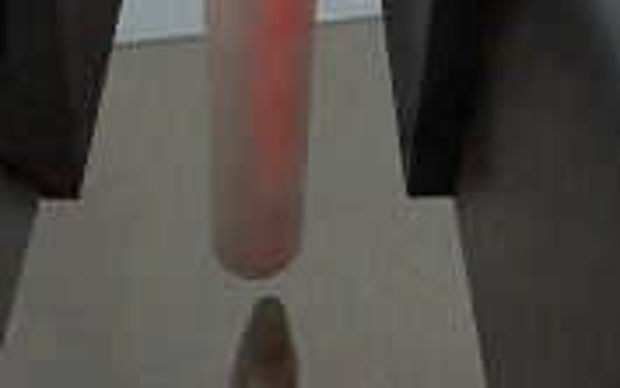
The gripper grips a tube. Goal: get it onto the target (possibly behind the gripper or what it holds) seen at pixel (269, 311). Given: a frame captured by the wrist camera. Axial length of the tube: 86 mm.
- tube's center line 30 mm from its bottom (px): [259, 78]
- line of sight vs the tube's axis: 32 deg
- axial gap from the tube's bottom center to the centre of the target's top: 1.7 mm
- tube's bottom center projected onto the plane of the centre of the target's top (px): [257, 242]

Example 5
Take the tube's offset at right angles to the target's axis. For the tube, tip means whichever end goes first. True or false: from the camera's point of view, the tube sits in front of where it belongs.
False

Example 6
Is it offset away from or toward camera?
Away

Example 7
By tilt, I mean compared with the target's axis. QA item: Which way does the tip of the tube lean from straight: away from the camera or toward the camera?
The tip leans 3° away from the camera.

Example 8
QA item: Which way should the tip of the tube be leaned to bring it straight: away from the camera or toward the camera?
The tip should be leaned 3° toward the camera.

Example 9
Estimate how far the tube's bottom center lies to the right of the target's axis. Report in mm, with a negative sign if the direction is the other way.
-2.1

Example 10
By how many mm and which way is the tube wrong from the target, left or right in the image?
2.1 mm left

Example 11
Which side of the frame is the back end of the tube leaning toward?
Left

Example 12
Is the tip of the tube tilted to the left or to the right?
The tip is tilted to the right.
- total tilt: 4 deg
